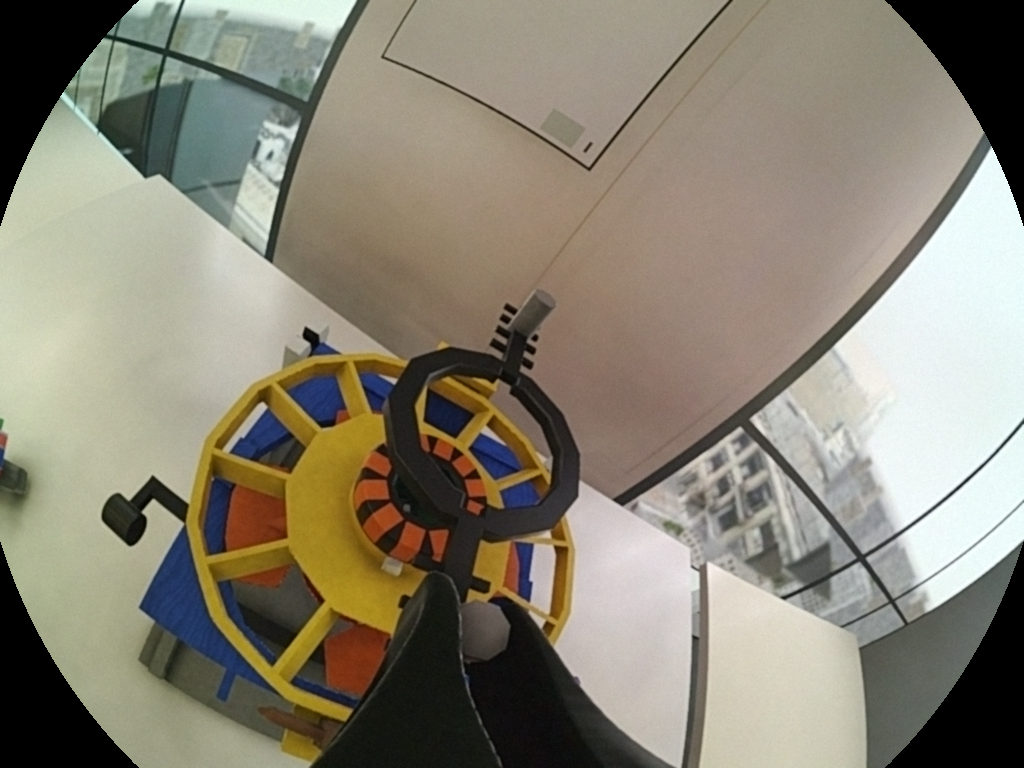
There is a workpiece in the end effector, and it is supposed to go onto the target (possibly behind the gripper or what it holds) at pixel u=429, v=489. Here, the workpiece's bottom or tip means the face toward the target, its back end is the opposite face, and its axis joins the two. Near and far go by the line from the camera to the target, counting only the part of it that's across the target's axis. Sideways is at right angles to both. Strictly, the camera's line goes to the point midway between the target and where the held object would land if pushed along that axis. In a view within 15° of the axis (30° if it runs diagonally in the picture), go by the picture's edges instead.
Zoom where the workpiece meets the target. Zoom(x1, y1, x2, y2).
zoom(130, 148, 750, 768)
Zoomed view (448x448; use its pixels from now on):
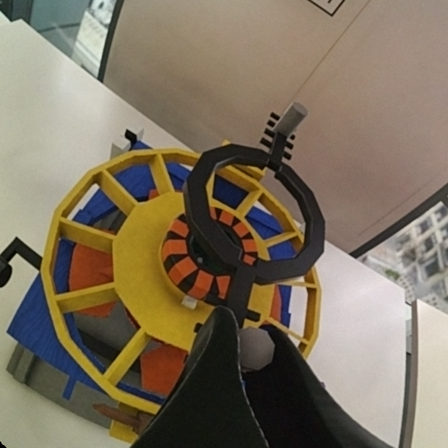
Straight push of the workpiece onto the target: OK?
Not yet. Move the workpiece 4 mm to the left and 13 mm toward the viewer. Then push it straight on.
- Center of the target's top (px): [216, 246]
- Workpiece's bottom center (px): [257, 211]
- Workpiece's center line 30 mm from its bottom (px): [286, 180]
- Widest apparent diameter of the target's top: 97 px
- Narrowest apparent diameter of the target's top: 80 px
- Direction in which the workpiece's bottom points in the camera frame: [-0.53, 0.61, 0.59]
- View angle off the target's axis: 33 degrees
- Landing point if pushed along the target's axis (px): [231, 238]
